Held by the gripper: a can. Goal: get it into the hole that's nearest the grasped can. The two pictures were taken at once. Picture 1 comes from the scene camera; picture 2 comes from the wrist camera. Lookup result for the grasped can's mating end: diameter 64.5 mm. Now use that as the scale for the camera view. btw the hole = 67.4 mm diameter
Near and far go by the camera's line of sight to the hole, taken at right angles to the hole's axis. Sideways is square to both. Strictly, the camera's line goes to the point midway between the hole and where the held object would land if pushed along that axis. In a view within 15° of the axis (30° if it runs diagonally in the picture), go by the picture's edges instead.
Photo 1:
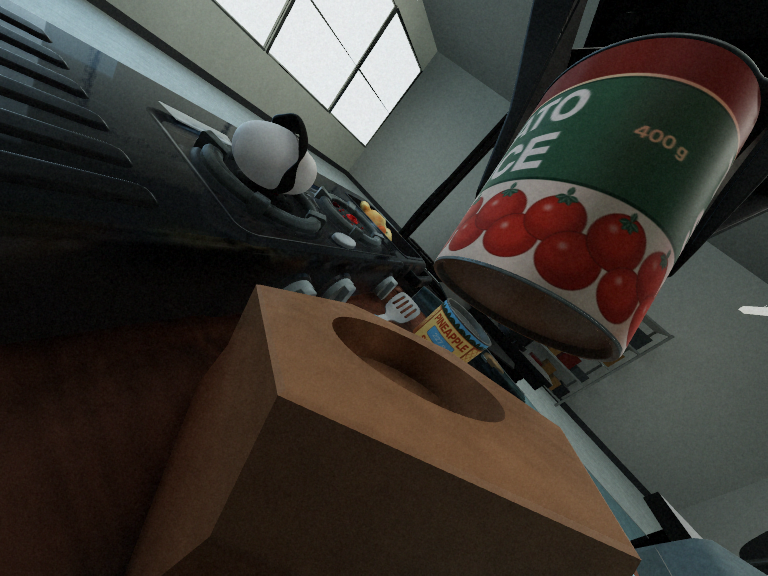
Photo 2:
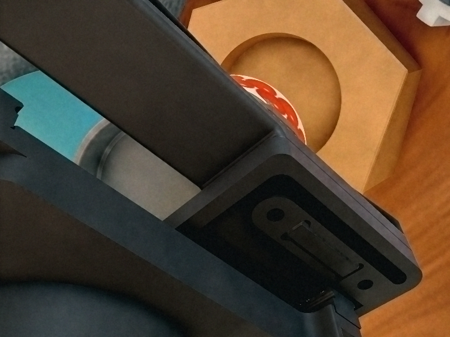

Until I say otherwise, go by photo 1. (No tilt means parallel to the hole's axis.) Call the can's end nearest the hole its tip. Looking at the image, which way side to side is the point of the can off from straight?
Left

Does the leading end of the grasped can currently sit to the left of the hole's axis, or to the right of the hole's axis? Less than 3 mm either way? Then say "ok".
right

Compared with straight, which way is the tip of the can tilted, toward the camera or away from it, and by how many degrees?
Toward the camera, 8°

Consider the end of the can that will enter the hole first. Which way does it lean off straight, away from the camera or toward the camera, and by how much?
Toward the camera, 8°
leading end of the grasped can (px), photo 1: (508, 309)
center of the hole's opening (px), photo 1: (415, 358)
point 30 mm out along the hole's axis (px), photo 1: (450, 286)
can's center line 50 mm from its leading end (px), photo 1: (577, 199)
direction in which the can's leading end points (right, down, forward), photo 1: [-0.56, 0.83, -0.07]
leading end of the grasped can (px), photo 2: (235, 146)
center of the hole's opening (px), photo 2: (272, 101)
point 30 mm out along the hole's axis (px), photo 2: (255, 100)
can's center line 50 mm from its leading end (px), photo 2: (198, 178)
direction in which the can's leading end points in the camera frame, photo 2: [0.29, -0.27, 0.92]
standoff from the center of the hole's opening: 31.7 mm
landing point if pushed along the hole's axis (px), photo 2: (255, 142)
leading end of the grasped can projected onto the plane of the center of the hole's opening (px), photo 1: (469, 385)

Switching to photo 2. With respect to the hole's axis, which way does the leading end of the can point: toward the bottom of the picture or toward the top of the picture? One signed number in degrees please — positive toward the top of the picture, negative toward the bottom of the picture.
10

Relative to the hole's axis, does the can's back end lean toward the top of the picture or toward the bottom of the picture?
down
